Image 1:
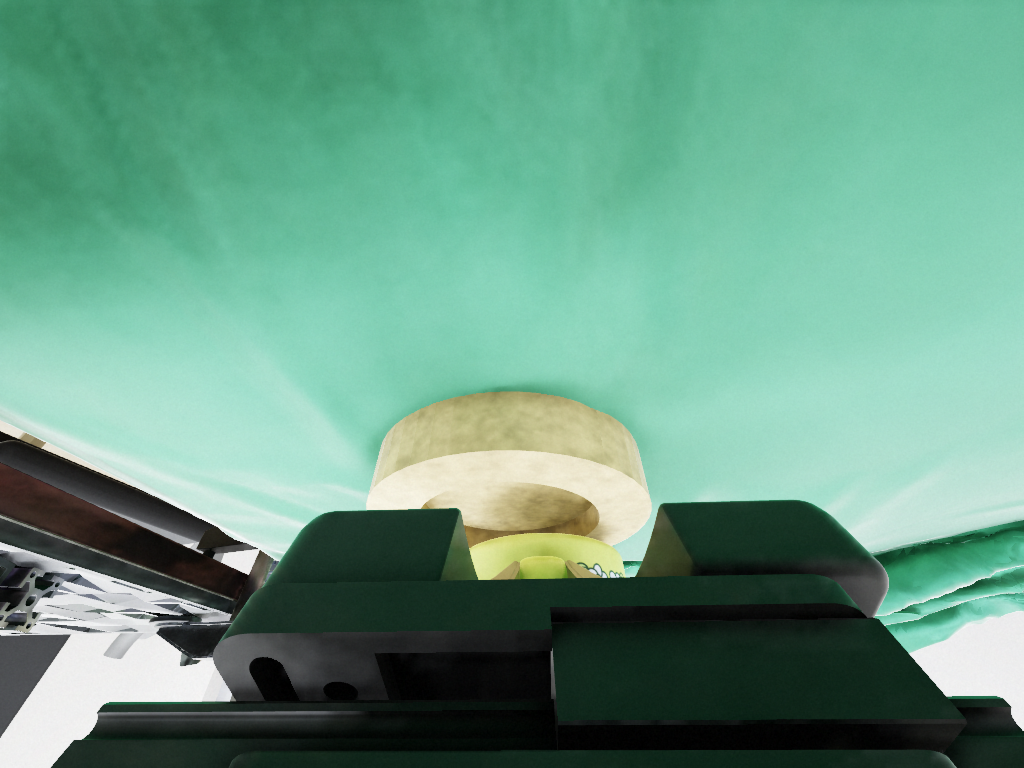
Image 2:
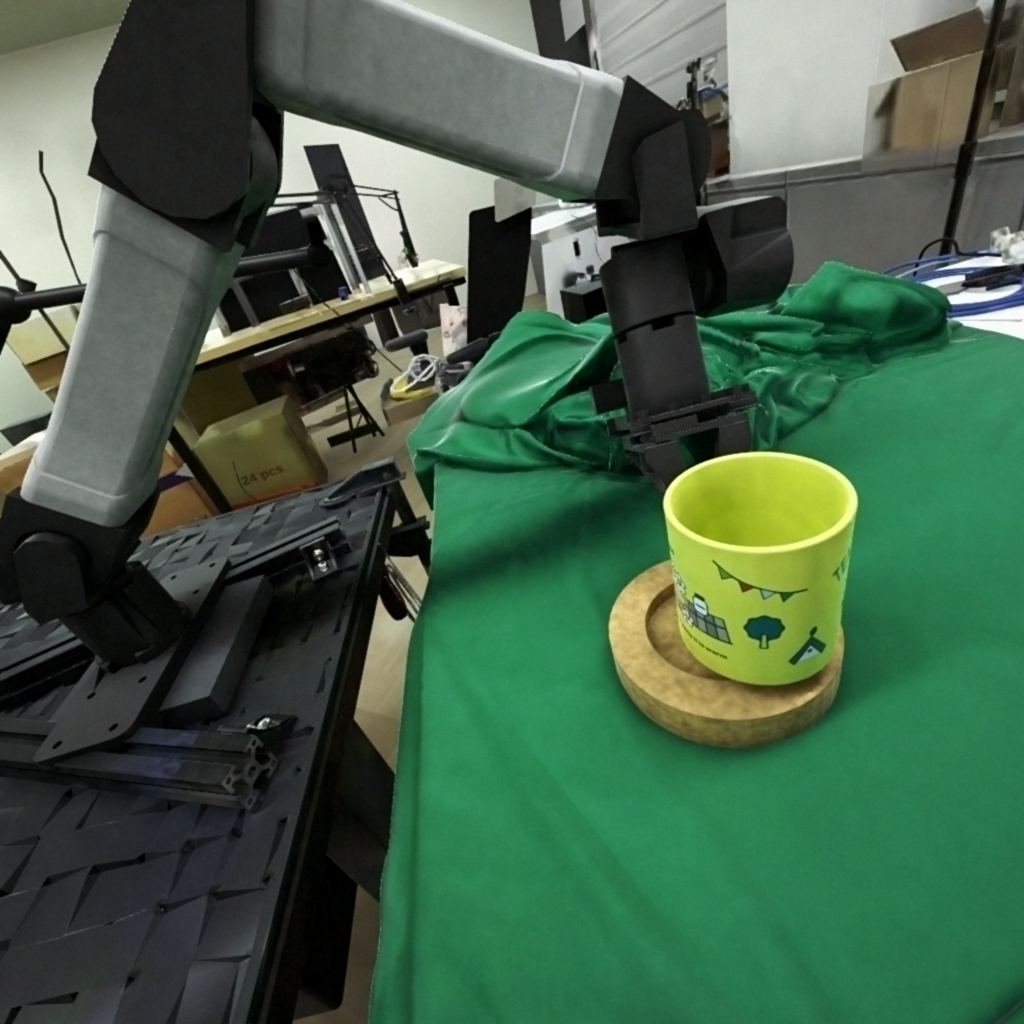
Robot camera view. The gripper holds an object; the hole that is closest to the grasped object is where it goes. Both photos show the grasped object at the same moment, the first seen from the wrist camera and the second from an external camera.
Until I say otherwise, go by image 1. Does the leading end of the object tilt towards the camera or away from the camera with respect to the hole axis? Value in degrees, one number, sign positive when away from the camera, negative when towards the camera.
0

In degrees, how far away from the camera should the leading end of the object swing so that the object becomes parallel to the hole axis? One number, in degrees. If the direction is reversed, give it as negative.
0

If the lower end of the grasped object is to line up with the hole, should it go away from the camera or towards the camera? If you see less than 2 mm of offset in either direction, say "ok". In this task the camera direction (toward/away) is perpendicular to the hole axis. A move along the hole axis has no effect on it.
Towards

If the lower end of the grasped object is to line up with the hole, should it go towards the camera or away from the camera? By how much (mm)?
20.6 mm towards
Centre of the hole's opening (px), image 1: (509, 522)
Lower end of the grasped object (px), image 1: (539, 560)
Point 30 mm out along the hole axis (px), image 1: (508, 588)
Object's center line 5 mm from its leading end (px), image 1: (539, 570)
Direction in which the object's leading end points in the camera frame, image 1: [0.00, -0.75, 0.66]
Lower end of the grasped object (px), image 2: (753, 627)
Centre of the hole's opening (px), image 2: (716, 621)
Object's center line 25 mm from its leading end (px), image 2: (753, 597)
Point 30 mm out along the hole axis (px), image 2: (713, 588)
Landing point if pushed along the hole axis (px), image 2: (753, 641)
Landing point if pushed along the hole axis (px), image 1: (538, 536)
